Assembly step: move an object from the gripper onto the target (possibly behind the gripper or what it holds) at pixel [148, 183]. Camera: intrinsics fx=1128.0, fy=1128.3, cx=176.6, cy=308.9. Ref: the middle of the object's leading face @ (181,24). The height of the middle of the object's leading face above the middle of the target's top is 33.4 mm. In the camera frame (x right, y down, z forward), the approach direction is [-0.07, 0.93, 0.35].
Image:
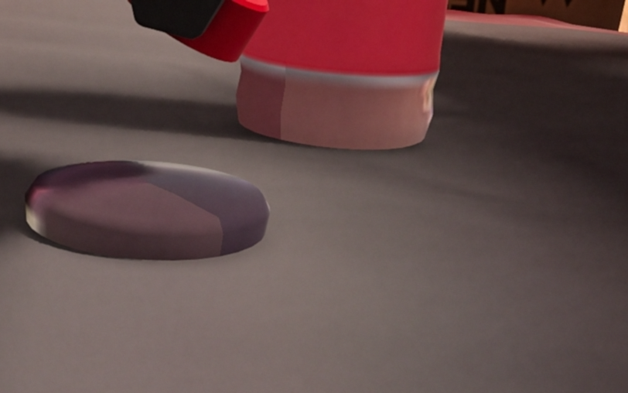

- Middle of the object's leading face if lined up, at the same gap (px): (157,31)
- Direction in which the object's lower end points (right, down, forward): [-0.50, 0.75, 0.43]
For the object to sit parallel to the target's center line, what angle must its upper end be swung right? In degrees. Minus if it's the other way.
-26
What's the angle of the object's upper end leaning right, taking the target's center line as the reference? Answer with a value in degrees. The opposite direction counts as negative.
26
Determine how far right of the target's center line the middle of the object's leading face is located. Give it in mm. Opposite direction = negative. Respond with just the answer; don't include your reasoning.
5.2
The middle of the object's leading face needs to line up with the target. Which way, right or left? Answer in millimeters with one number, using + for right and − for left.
-5.2
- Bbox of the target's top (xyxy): [33, 156, 261, 215]
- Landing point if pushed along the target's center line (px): (172,169)
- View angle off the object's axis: 77 degrees
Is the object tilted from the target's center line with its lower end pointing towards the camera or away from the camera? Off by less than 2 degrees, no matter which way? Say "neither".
Away
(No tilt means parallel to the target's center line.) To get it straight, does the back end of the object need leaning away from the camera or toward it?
Away from the camera
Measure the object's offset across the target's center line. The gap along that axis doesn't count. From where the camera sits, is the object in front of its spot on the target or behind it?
behind
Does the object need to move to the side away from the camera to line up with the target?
No
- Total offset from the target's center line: 15.7 mm
